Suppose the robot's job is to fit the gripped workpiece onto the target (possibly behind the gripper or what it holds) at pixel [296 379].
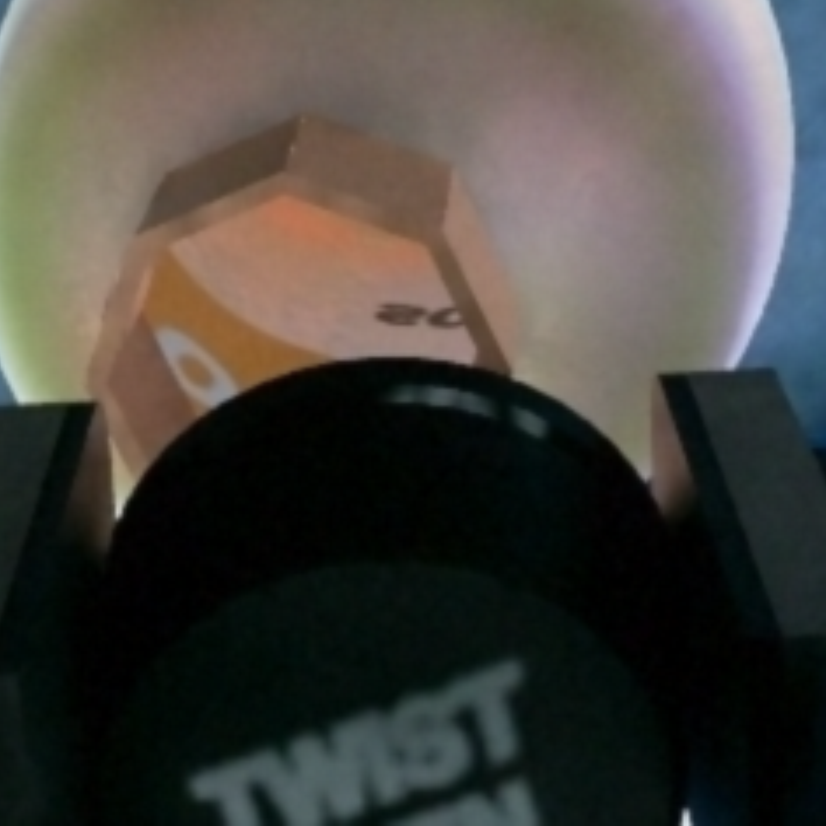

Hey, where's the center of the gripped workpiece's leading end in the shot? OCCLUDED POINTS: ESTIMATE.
(389, 608)
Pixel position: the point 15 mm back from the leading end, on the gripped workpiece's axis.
(394, 777)
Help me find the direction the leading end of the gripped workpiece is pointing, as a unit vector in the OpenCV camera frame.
[-0.01, -0.40, 0.92]
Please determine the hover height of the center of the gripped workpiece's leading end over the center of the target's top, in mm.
20 mm
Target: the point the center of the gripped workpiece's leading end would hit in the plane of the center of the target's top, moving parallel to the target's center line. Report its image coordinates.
(411, 471)
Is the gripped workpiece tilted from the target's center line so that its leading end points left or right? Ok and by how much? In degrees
left, 7°
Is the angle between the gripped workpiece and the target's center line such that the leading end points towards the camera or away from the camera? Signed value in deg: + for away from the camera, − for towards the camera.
-8
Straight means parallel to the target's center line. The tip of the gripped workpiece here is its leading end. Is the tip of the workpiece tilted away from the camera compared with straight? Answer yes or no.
no
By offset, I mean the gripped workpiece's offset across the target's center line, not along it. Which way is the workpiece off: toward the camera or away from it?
Away from the camera, 4 mm.
